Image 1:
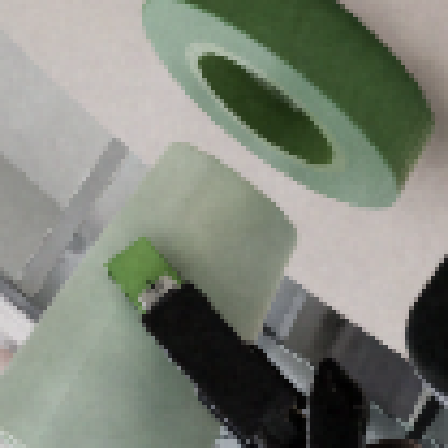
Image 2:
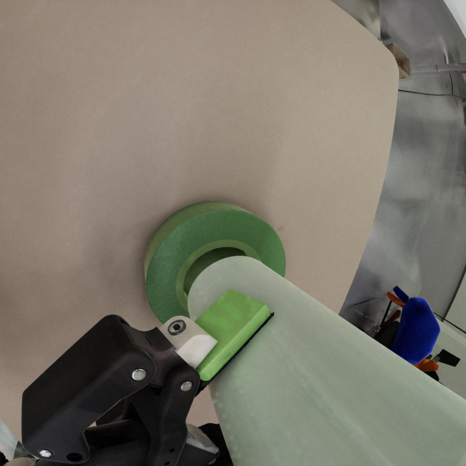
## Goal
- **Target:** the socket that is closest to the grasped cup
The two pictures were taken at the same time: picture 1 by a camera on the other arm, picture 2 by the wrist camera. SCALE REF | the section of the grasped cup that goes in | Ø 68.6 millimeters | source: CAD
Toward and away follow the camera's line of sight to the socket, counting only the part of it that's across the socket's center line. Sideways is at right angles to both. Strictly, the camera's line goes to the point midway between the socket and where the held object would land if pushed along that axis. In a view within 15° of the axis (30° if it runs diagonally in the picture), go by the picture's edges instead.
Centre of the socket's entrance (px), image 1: (264, 110)
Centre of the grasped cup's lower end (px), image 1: (234, 191)
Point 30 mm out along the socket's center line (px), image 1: (232, 161)
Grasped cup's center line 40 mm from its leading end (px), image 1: (193, 262)
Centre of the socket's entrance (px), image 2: (222, 283)
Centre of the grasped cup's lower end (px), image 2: (231, 296)
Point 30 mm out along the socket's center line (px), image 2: (234, 301)
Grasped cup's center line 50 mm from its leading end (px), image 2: (262, 340)
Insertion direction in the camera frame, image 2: [-0.36, -0.31, 0.88]
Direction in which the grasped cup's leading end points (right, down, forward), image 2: [-0.35, -0.30, 0.89]
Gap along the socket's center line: 38.2 mm
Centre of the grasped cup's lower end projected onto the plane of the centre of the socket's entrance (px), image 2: (215, 272)
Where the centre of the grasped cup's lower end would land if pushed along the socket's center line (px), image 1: (273, 127)
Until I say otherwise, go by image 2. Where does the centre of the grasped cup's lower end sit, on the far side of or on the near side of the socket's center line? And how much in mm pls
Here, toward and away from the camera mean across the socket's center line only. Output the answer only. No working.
Near side, 13.1 mm
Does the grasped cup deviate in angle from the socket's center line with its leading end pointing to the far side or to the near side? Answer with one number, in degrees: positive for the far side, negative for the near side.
1
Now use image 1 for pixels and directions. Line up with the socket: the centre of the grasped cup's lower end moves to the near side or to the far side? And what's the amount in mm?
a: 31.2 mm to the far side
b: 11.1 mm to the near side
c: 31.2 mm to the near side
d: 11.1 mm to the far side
b
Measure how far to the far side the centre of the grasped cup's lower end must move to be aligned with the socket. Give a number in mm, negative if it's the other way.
-11.1
